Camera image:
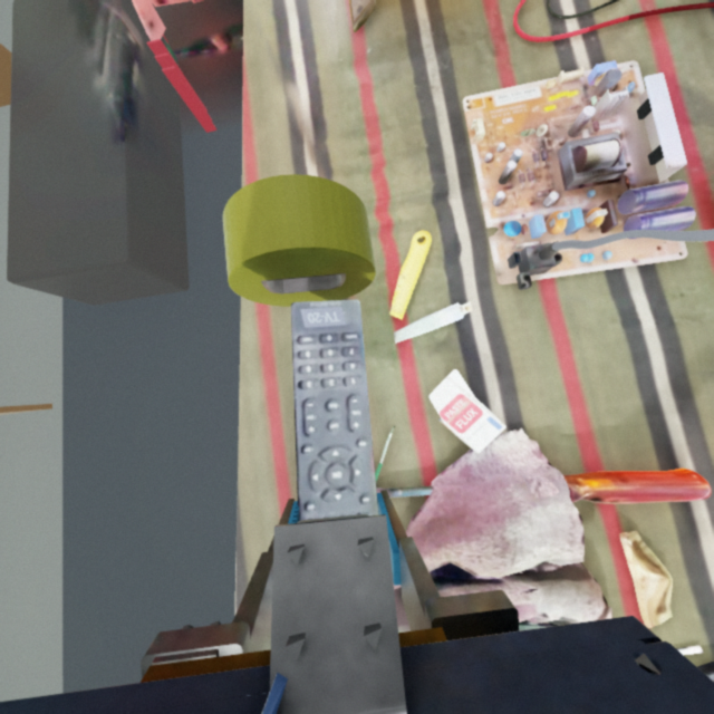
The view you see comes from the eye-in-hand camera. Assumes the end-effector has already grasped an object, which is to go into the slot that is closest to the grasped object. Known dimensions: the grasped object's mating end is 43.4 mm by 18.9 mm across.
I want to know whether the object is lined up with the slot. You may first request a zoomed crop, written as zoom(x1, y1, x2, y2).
zoom(180, 220, 580, 620)
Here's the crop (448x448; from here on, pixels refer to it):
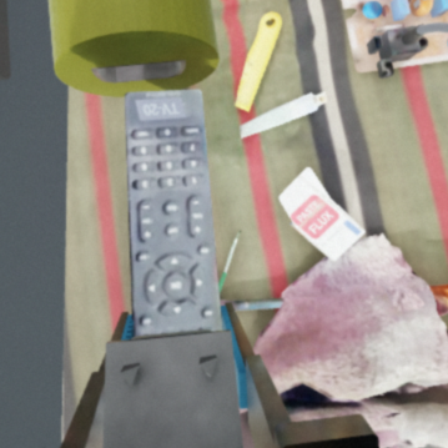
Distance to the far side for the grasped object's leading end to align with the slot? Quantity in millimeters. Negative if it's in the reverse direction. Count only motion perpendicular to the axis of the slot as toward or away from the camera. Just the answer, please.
+7.0
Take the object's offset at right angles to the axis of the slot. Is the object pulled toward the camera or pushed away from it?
pulled
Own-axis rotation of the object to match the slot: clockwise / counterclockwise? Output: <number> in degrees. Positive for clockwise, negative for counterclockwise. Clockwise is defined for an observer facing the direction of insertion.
0
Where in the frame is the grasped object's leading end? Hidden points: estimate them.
[163, 95]
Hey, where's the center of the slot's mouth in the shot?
[141, 72]
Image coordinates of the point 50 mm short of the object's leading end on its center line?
[169, 181]
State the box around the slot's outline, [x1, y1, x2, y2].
[97, 61, 180, 81]
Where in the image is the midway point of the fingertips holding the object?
[178, 323]
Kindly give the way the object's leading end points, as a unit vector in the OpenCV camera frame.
[-0.07, -0.99, 0.11]
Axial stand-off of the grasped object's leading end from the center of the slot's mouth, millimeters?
17.6 mm
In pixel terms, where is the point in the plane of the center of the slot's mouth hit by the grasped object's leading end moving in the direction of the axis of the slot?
[160, 66]
